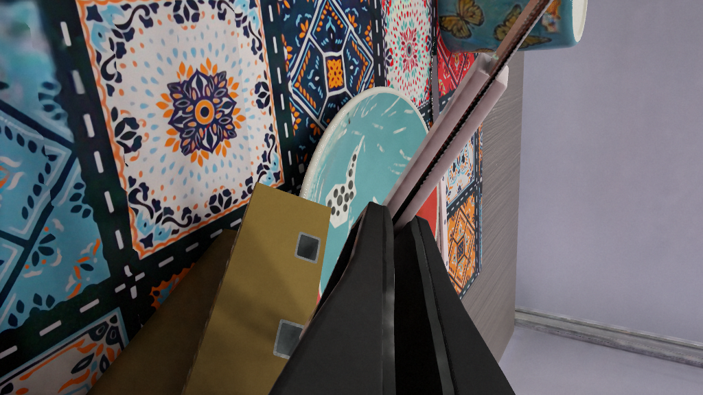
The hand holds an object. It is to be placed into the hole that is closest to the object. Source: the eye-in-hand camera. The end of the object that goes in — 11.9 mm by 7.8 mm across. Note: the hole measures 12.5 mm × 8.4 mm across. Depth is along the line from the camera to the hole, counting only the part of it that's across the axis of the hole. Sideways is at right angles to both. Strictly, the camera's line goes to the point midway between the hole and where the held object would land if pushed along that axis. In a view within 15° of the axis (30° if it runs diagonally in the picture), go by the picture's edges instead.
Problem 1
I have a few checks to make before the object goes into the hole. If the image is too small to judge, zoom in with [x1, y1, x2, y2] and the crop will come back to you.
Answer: [240, 285, 350, 395]
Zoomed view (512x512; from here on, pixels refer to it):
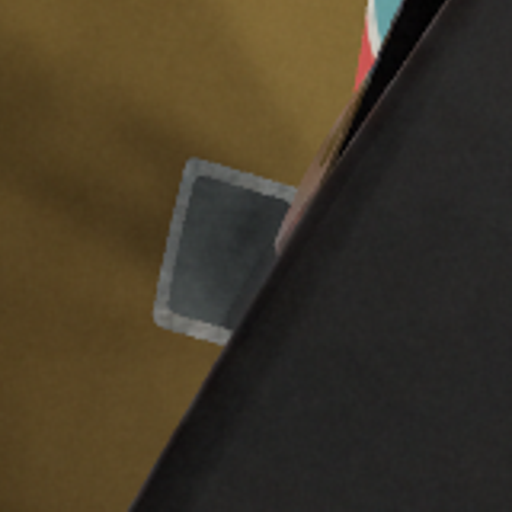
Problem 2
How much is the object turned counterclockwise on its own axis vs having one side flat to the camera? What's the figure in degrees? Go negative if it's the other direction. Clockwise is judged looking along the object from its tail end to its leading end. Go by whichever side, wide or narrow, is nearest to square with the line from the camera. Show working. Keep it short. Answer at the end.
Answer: Across its leading end, its midline runs from [285, 213] to [374, 261]
Square to the camera, that would run from [288, 207] to [371, 267]
So it's rolled about 9° counterclockwise
=> 9
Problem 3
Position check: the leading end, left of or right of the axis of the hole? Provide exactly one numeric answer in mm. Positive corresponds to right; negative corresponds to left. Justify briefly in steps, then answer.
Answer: Leading end at [330, 237], hole at [231, 255]
Gap along the axis ≈ 6.1 mm
Pushed straight in, it lands at [304, 278]
Its miss has a component of 74.0 px right
Scale that way ≈ 12.95 px/mm
Offset = 74.0 / 12.95 = 5.7 mm
=> 5.7
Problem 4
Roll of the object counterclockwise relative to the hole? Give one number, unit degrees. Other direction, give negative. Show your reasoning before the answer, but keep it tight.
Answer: Across its leading end, its midline runs from [285, 213] to [374, 261]
Matched to the hole, that would run from [282, 222] to [377, 252]
So it's rolled about 12° clockwise
=> -12
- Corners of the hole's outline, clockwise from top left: [194, 172], [295, 203], [270, 341], [164, 311]
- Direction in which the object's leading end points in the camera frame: [-0.39, 0.68, 0.62]
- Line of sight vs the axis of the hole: 35°
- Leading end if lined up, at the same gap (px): [256, 213]
